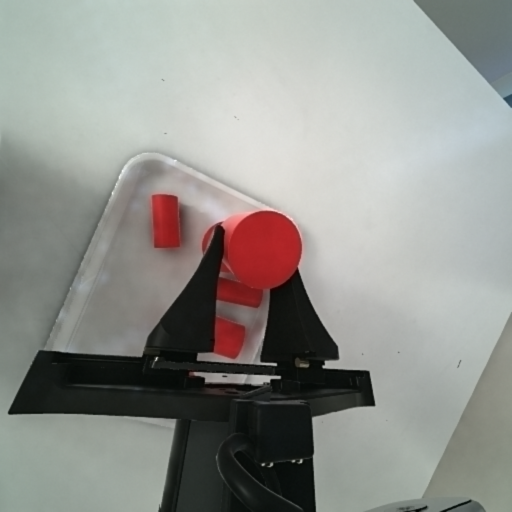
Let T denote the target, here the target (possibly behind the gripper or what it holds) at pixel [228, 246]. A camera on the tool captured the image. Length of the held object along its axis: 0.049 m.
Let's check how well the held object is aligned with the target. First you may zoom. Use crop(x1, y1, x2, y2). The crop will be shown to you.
crop(170, 180, 310, 320)
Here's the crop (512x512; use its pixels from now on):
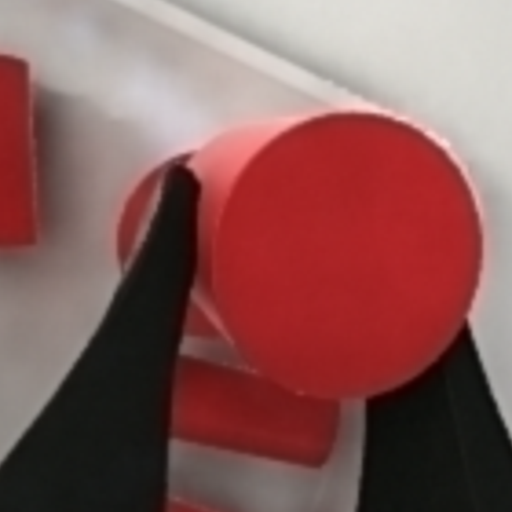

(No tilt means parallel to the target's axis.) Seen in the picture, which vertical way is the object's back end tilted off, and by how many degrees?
Down, 5°

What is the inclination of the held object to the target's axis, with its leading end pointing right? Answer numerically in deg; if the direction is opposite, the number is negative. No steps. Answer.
-6

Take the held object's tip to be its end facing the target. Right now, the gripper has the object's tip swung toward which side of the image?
Left

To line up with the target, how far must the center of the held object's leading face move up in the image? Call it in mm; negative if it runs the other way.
-4.2
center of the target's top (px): [214, 244]
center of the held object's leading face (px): [272, 227]
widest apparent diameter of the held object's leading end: 211 px
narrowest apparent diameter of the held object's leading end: 202 px
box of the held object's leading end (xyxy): [165, 120, 369, 330]
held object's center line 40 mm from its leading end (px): [335, 252]

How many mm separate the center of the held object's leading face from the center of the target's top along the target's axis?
Can't tell exactly when looking along the axis: roughly 14 to 33 mm. A side view would settle it.
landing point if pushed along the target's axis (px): [259, 226]
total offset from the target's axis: 11.5 mm
